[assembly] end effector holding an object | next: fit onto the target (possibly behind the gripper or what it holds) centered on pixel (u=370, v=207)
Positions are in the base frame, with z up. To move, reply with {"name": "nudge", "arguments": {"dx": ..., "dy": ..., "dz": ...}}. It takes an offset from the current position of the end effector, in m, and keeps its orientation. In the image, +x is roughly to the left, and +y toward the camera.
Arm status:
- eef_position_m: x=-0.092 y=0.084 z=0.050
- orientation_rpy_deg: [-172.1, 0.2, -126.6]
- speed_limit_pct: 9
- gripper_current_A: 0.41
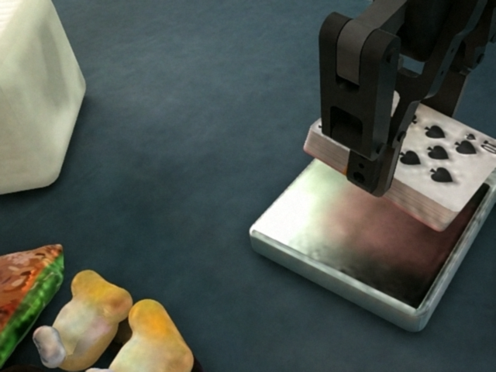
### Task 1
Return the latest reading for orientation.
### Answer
[-172.1, 0.2, -126.6]

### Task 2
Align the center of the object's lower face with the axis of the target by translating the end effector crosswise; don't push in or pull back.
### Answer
{"name": "nudge", "arguments": {"dx": 0.014, "dy": 0.014, "dz": 0.000}}

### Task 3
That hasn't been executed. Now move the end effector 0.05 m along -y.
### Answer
{"name": "nudge", "arguments": {"dx": 0.000, "dy": -0.050, "dz": 0.000}}
